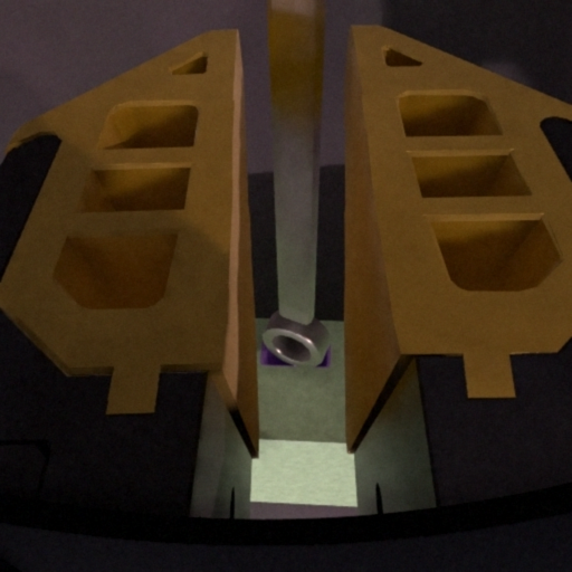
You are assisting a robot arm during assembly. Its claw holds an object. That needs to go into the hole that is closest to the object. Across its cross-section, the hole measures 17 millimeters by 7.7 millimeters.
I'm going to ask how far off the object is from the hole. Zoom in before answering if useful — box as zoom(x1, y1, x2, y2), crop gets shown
zoom(150, 200, 370, 420)
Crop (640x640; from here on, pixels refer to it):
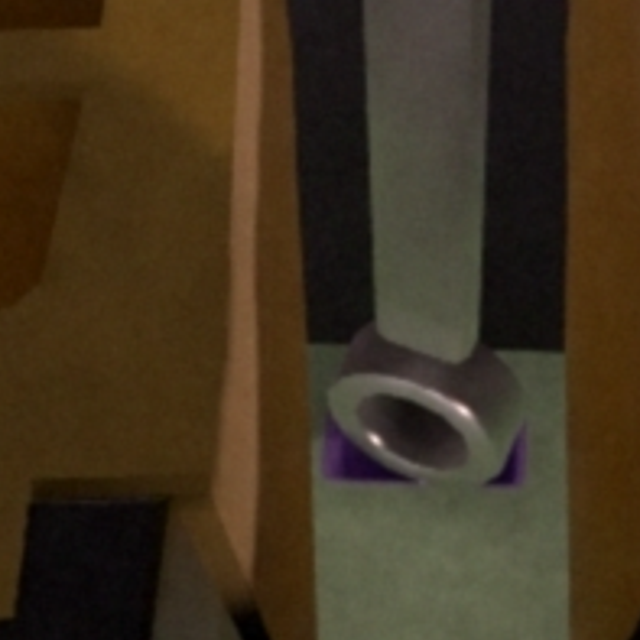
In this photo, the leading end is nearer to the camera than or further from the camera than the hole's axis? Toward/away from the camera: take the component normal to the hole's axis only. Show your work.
Leading end at [427, 451], hole at [424, 445]
Gap along the axis ≈ 1.8 mm
Pushed straight in, it lands at [427, 461]
Its miss has a component of 16.2 px nearer to the camera
Scale that way ≈ 9.48 px/mm
Offset = 16.2 / 9.48 = 1.7 mm
=> Nearer
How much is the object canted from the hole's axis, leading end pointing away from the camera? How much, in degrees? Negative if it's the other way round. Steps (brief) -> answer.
Leading end at [427, 451]
50 mm back along its center line: [427, 75]
If it were straight, that would be at [418, 64]
The difference has a component of 10.8 px nearer to the camera
At about 10.78 px/mm, that's 10.8 / 10.78 = 1.0 mm
Its back end leans asin(1.0 / 50) = 1° that way, so its leading end points further from the camera
=> 1
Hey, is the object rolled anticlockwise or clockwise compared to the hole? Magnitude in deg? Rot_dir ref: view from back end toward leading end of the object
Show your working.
Across its leading end, its midline runs from [379, 433] to [475, 469]
Matched to the hole, that would run from [375, 448] to [479, 453]
So it's rolled about 20° clockwise
=> 20 degrees clockwise
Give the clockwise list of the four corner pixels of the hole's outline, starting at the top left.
[334, 406], [519, 413], [517, 486], [327, 478]
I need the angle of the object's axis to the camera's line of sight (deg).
30
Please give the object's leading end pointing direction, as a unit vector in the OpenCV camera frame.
[0.01, 0.60, 0.80]
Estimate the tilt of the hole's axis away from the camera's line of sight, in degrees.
32
